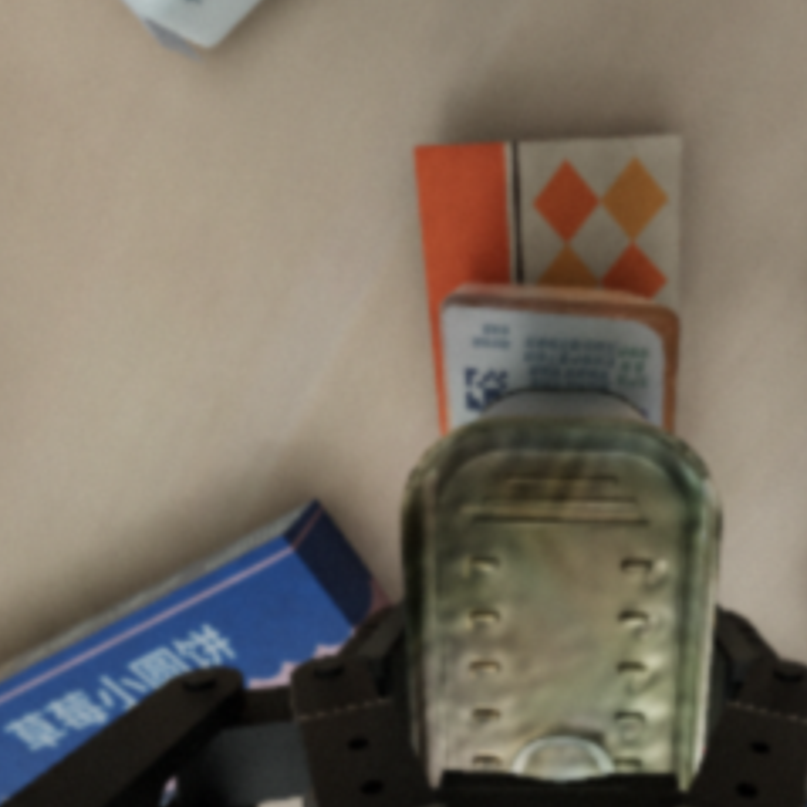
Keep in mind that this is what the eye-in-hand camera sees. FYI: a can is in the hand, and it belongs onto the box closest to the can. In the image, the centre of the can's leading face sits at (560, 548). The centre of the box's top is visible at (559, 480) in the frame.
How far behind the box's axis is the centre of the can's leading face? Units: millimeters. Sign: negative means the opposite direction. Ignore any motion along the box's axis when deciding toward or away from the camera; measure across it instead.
-0.7
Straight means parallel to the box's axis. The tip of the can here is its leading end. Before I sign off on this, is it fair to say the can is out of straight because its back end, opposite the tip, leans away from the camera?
No
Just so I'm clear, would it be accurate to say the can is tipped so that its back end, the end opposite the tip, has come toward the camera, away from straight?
Yes
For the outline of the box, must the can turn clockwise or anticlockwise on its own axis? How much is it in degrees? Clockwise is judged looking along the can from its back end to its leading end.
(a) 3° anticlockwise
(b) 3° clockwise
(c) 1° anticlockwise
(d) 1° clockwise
a
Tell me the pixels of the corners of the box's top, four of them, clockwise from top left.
(404, 144), (688, 133), (669, 720), (468, 725)
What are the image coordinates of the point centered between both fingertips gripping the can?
(558, 629)
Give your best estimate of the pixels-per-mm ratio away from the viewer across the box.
2.4
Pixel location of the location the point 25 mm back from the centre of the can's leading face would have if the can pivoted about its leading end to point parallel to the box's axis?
(559, 588)
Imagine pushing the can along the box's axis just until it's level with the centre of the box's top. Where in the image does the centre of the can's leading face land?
(560, 479)
